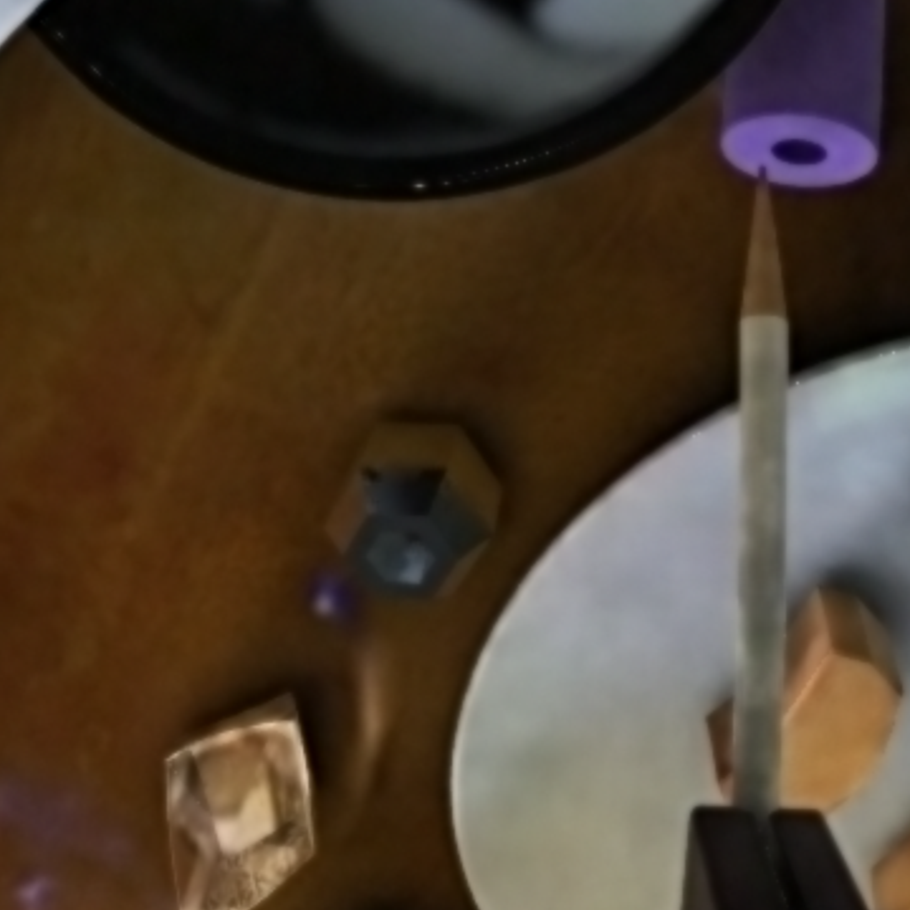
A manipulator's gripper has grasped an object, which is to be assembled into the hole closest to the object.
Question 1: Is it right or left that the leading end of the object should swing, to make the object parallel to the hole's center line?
right

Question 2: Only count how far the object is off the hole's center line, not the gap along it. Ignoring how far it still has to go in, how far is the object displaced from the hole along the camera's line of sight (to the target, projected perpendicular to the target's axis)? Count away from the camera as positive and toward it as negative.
-4.0 mm

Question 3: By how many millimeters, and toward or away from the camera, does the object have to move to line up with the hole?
4.0 mm away from the camera.

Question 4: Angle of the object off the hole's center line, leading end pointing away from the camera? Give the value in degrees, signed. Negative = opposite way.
-3

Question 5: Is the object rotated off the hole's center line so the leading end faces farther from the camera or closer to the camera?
closer

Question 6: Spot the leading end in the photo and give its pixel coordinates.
(762, 166)

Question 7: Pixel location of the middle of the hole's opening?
(799, 152)

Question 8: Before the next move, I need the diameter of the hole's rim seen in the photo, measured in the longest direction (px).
56 px

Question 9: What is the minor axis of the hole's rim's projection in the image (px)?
25 px

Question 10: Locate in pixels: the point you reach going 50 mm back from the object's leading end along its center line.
(761, 557)

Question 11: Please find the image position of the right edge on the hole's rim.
(827, 155)

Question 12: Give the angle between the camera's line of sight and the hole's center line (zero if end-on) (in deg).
63 degrees

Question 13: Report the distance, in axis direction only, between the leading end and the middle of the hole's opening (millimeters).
4.7 mm

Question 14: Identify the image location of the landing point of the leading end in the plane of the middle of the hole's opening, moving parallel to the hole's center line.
(765, 134)

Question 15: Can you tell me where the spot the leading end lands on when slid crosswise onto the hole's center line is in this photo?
(797, 183)
